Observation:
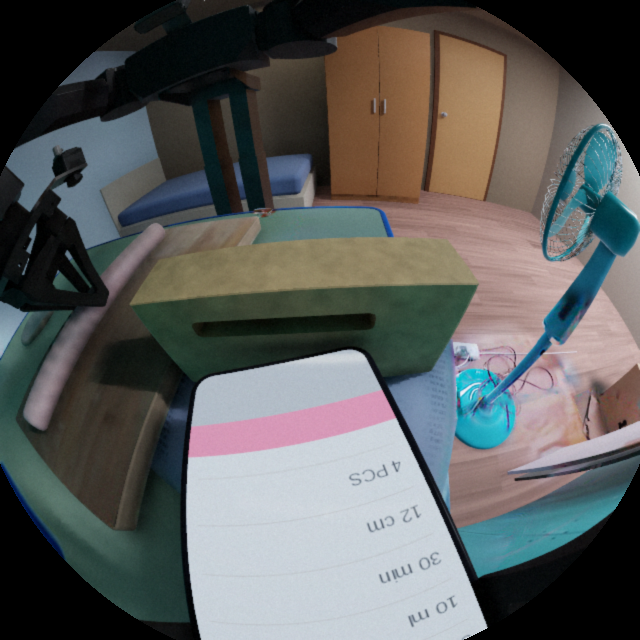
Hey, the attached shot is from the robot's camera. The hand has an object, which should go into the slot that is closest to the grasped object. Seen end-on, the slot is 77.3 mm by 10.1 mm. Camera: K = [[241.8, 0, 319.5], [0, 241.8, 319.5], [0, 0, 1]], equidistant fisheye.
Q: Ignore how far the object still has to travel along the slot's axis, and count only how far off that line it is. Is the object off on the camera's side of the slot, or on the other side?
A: the other side
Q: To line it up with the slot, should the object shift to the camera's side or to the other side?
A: the camera's side
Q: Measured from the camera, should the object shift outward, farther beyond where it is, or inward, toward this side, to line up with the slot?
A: Inward
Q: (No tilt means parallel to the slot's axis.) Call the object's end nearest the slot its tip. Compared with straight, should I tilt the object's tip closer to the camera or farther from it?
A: Closer to the camera.
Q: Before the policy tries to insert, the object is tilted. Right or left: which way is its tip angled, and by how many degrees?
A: Left, 8 degrees
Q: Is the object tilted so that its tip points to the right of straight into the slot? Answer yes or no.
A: no
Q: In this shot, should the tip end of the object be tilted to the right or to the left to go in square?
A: It should be tilted to the right.
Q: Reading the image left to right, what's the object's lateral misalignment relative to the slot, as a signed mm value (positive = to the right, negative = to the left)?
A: +1.7 mm
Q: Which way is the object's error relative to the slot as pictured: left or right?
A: Right
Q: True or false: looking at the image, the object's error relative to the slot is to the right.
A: True
